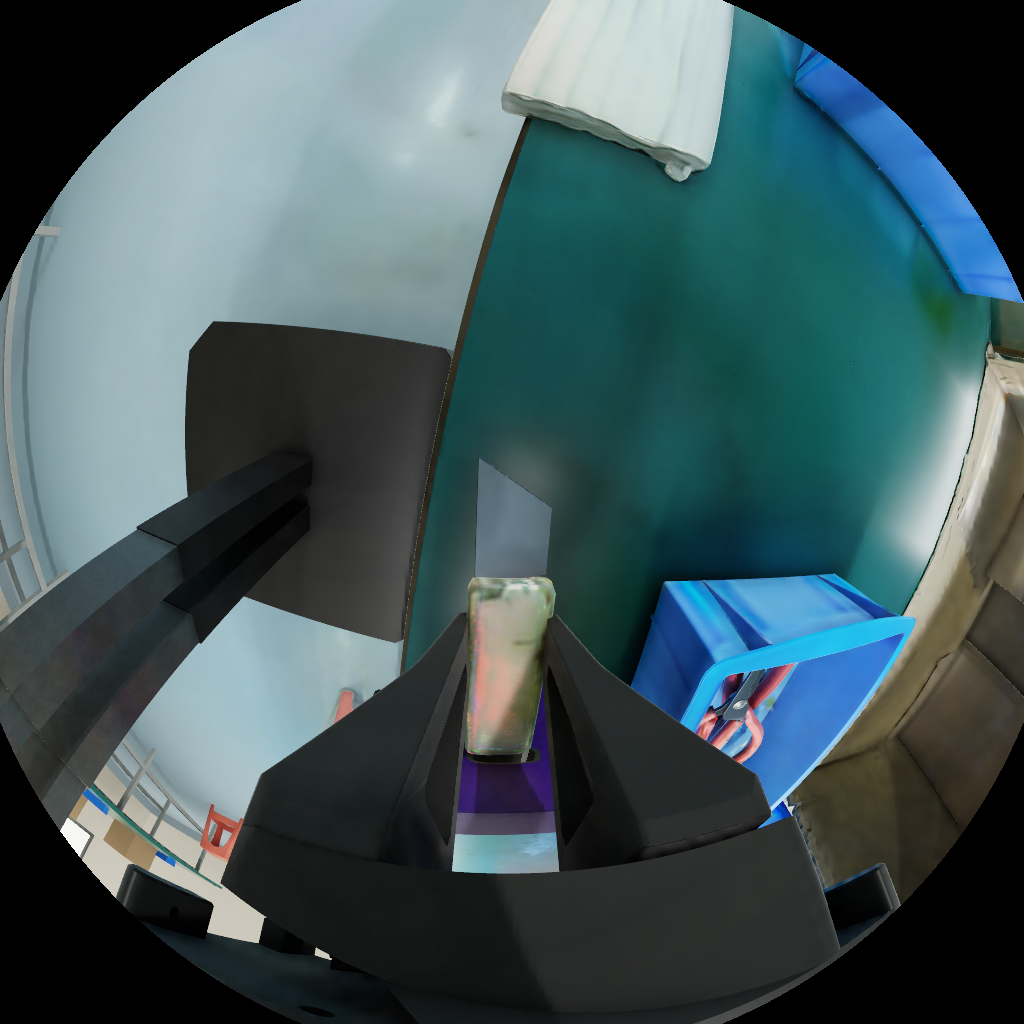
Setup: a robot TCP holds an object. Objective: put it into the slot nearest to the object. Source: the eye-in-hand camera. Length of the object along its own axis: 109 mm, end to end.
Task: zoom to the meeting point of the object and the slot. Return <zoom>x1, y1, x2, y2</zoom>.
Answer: <zoom>380, 510, 650, 780</zoom>
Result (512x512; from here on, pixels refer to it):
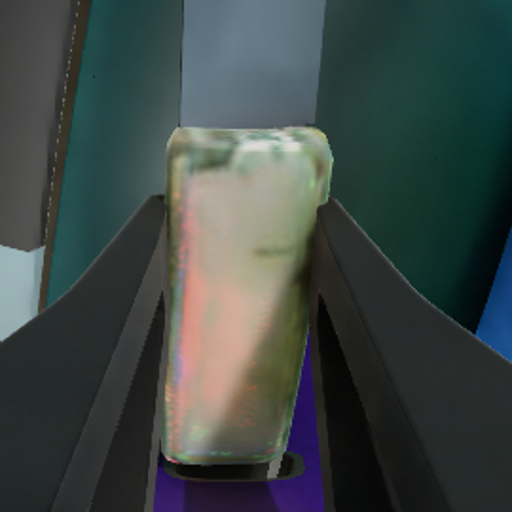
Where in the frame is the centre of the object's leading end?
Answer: [222, 455]
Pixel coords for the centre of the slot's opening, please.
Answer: [234, 465]
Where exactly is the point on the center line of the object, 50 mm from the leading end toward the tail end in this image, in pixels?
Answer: [237, 279]
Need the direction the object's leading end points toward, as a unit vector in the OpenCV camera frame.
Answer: [-0.07, 0.94, 0.34]
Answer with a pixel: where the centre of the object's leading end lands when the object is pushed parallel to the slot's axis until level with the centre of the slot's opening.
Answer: [220, 470]
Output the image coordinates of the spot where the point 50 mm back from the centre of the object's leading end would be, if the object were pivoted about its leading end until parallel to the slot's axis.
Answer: [246, 285]
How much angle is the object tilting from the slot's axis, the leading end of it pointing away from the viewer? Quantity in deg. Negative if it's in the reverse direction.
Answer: -1
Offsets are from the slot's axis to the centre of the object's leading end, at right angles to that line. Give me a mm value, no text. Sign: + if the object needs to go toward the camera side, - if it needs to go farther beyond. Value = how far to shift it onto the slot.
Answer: -1.8
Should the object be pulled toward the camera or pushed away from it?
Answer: pushed
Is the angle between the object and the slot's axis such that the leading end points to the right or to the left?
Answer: Right
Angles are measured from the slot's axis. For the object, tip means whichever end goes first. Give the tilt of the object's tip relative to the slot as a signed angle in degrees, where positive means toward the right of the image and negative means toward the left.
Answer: +2°
